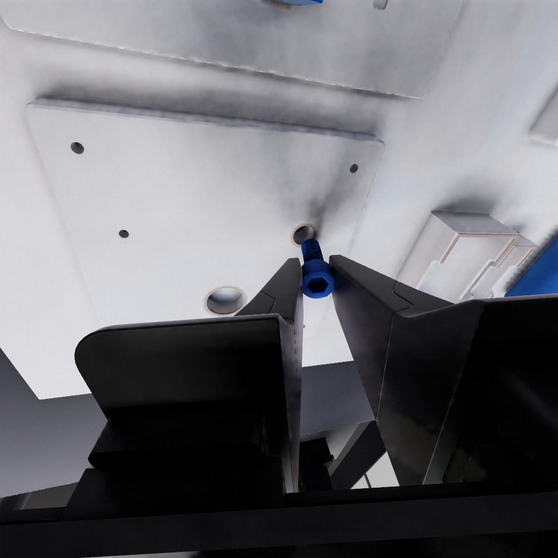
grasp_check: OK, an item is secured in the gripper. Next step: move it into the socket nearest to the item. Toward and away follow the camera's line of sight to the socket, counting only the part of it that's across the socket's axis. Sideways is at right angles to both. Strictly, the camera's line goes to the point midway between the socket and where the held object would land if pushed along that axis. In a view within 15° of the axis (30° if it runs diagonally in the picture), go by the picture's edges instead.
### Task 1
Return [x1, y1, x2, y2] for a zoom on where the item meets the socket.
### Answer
[250, 210, 350, 310]
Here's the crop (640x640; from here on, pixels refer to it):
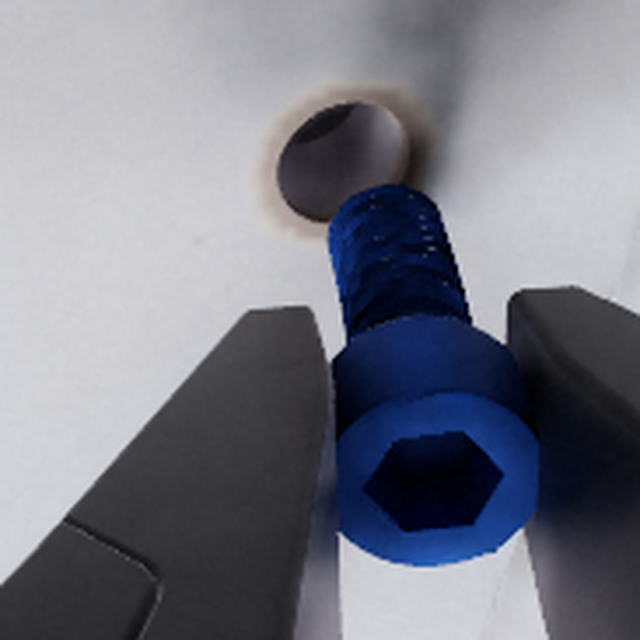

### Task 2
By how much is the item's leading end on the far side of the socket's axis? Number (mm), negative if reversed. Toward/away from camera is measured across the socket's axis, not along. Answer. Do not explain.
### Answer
5

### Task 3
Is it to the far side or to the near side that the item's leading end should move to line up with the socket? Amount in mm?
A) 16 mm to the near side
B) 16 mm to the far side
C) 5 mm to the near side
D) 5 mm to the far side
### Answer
C

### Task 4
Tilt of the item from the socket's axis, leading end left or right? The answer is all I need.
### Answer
Right

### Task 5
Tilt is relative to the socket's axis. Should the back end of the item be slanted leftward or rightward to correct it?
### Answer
It should be slanted rightward.

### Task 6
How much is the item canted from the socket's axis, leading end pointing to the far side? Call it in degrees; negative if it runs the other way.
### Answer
11.2

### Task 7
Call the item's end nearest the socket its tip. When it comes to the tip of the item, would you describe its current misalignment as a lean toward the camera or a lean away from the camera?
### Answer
Away

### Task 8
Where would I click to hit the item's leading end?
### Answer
(385, 232)

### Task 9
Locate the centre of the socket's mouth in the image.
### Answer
(342, 165)

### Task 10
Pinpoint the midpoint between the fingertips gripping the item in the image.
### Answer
(389, 384)

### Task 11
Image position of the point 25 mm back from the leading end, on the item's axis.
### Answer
(428, 449)

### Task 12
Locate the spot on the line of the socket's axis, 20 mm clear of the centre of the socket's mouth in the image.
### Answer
(441, 349)

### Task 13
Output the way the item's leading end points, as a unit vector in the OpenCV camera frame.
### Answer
[-0.01, -0.59, 0.81]

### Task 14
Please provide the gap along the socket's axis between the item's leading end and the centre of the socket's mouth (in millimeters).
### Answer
2 mm

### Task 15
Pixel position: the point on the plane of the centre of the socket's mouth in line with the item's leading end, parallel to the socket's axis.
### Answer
(375, 214)

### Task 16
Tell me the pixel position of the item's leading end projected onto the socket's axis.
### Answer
(352, 183)
